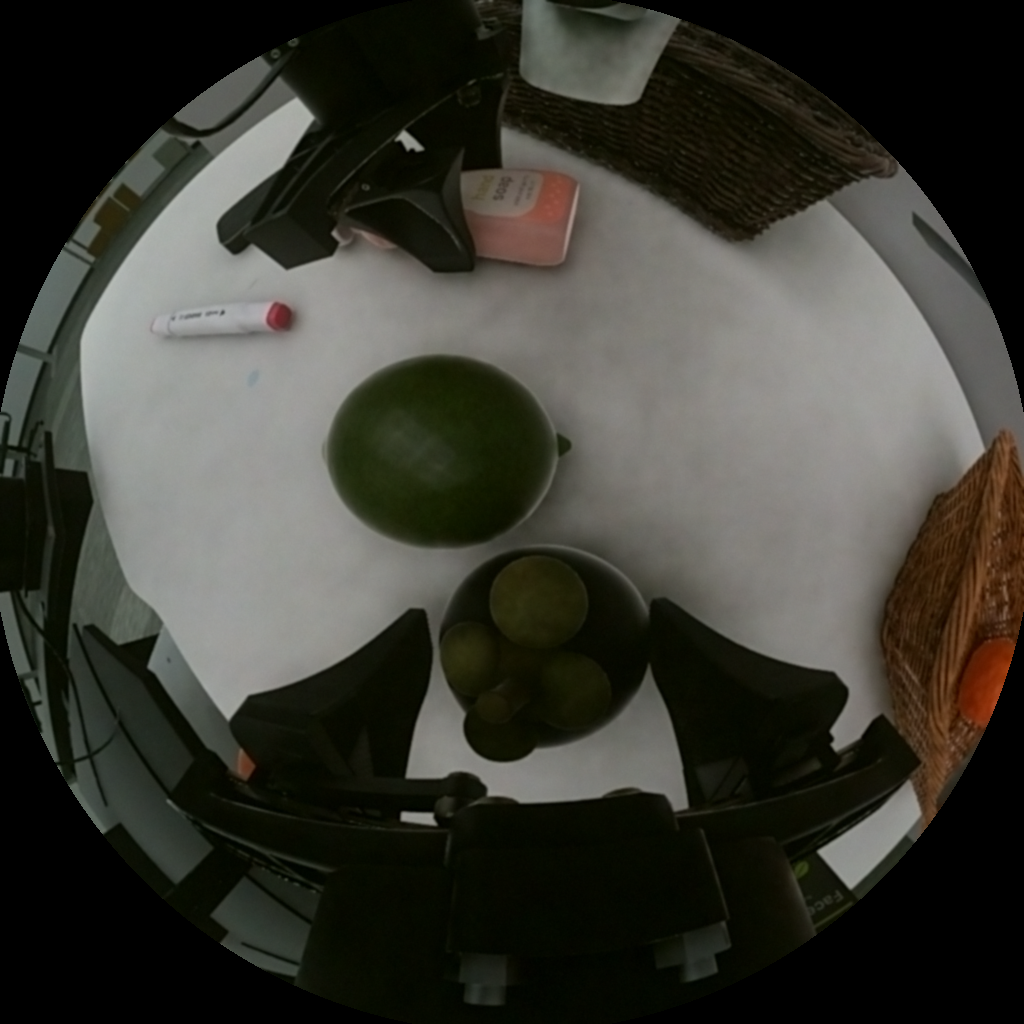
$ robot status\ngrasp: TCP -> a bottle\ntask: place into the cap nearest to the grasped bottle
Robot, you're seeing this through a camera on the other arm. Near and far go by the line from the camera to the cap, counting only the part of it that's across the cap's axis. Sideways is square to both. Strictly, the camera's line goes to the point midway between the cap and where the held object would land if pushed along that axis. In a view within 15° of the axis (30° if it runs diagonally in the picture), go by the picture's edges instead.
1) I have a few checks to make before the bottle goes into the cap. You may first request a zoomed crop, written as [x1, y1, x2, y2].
[290, 170, 390, 270]
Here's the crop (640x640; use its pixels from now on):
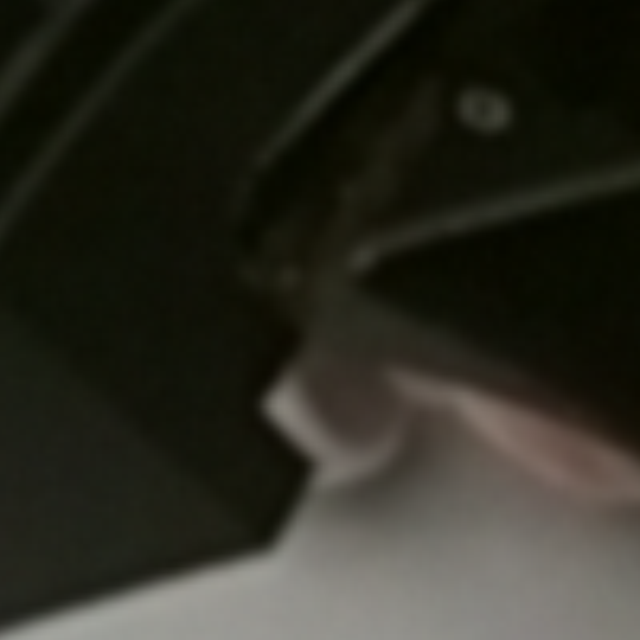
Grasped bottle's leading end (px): (434, 296)
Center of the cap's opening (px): (346, 319)
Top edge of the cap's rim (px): (320, 190)
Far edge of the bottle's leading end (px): (494, 284)
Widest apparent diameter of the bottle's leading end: 208 px
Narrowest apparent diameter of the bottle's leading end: 123 px
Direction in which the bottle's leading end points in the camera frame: [-0.97, -0.22, 0.05]
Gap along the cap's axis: 7.2 mm
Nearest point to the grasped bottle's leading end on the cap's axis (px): (424, 297)
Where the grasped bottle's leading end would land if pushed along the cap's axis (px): (357, 318)
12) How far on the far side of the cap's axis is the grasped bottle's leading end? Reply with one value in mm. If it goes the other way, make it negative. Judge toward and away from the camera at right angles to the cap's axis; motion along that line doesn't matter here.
2.2
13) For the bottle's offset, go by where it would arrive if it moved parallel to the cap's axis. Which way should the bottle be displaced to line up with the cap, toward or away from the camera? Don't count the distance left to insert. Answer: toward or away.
toward
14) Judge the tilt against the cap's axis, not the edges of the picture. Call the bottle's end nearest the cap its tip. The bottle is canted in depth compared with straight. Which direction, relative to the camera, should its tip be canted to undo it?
Toward the camera
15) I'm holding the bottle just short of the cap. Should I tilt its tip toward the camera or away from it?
Toward the camera.
